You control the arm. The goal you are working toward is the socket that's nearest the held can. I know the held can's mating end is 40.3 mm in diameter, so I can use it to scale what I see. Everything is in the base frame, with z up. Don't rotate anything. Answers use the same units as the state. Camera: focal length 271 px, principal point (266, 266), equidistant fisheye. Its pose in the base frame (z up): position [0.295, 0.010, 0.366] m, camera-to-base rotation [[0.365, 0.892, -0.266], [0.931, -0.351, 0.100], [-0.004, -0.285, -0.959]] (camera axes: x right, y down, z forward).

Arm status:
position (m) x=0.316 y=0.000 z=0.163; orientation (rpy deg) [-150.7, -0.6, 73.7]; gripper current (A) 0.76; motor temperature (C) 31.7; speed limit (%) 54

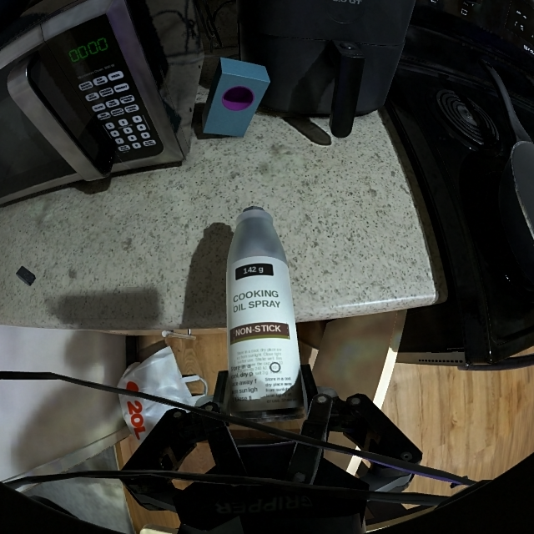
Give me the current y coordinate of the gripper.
0.000
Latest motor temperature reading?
31.7 C
